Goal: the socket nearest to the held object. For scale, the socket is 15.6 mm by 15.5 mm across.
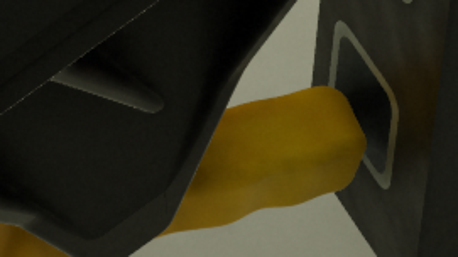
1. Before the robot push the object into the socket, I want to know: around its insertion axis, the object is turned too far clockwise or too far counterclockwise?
Too far clockwise
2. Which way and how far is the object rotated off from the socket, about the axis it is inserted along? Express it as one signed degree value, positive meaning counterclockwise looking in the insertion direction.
-11.2°
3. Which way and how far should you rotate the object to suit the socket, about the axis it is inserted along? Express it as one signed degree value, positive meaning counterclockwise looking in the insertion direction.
+11.2°
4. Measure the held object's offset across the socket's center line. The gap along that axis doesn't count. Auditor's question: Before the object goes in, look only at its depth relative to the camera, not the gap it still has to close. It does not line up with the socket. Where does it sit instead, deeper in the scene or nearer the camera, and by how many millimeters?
Deeper in the scene, 3 mm
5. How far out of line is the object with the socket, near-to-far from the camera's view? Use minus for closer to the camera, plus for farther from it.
+3 mm
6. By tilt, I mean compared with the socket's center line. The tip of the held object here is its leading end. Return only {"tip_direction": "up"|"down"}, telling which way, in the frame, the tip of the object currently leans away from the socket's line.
{"tip_direction": "down"}
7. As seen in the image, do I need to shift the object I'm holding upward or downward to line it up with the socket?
upward
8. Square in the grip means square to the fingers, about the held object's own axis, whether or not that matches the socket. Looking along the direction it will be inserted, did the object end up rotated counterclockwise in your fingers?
No
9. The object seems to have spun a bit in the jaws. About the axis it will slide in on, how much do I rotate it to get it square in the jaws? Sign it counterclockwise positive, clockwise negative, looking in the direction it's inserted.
6.4°
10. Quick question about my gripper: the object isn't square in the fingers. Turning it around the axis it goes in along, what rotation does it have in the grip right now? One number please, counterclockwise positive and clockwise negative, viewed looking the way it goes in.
-6.4°
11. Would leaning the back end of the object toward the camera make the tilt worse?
Yes
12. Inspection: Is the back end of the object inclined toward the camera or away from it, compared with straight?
The back end is inclined 3.2° toward the camera.
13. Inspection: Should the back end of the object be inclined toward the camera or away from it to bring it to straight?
The back end should be inclined 3.2° away from the camera.
